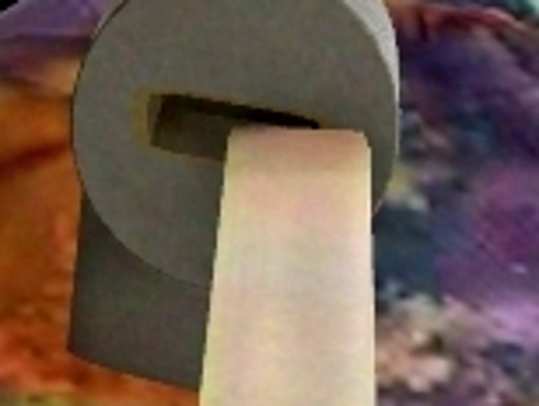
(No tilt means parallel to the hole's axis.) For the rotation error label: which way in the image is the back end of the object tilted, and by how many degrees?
Right, 1.7°

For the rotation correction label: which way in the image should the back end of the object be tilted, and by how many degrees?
Left, 1.7°

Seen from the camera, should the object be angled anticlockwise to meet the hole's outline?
No

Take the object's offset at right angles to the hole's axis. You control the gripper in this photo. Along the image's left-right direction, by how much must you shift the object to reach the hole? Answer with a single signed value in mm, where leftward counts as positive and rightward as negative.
+10.0 mm

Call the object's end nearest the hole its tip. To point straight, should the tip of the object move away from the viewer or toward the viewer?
away

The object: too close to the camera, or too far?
Too close
